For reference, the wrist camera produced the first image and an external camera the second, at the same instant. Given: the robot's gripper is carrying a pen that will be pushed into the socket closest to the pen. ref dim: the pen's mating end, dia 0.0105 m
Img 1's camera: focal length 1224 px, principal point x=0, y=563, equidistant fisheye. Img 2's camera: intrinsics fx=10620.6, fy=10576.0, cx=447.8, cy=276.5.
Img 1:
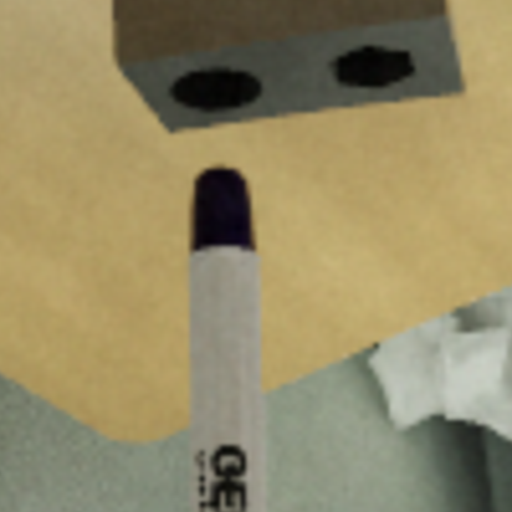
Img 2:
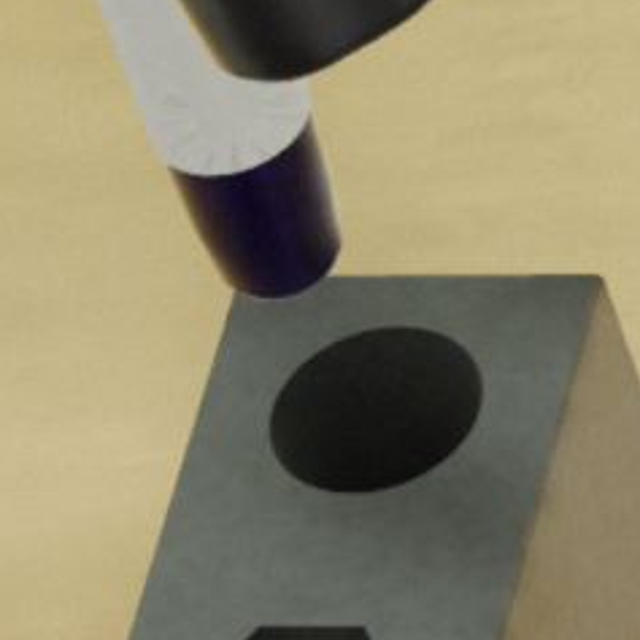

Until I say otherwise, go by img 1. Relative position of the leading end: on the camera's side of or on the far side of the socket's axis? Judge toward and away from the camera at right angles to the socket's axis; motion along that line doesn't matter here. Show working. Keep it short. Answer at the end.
Img 1: leading end at x=219, y=170, socket at x=216, y=90
Img 2: leading end at x=287, y=271, socket at x=375, y=409
Let g be the gap along the axis, d the offset away from img 1's camera, and s the offset to the right in img 1
s ≈ -0.2 mm
In img 1 it looks 12.2 mm out along the axis: 0.88 g + 0.47 d = 12.2
In img 2 it looks -2.1 mm across the axis (right is positive): -0.73 d - 0.68 s = -2.1
Solving: g = 12.2 mm, d = 3.1 mm
=> far side

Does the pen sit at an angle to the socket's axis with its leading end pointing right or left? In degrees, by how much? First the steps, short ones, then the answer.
Leading end at x=219, y=170
30 mm back along its center line: x=225, y=360
If it were straight, that would be at x=228, y=360
The difference has a component of 3.3 px left
At about 6.92 px/mm, that's 3.3 / 6.92 = 0.5 mm
Its back end leans asin(0.5 / 30) = 1° that way, so its leading end points right
=> 1° right
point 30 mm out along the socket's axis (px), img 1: x=226, y=274
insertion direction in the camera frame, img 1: [0.01, -0.99, 0.10]
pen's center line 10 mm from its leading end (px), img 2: x=247, y=162
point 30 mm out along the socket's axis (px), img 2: x=252, y=90
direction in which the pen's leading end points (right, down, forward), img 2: [0.23, 0.68, 0.70]
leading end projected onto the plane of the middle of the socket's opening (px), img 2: x=336, y=398
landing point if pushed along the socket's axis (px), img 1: x=215, y=99

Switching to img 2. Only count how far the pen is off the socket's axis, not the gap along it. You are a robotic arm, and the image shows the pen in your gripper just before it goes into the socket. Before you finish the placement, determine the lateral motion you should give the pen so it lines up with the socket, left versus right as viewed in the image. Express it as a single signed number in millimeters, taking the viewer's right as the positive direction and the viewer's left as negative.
+2.1 mm

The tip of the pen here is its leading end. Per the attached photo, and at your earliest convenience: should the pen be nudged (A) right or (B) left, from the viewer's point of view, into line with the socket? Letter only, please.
A
